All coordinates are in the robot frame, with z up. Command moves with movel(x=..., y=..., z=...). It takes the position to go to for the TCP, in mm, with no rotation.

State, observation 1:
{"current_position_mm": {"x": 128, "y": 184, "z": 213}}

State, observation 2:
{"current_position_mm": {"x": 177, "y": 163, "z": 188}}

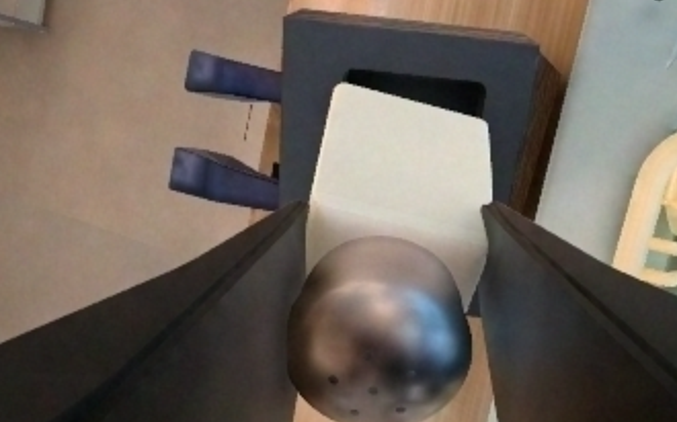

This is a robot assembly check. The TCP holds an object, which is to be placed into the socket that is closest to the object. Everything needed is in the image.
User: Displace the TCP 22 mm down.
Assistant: movel(x=177, y=163, z=166)
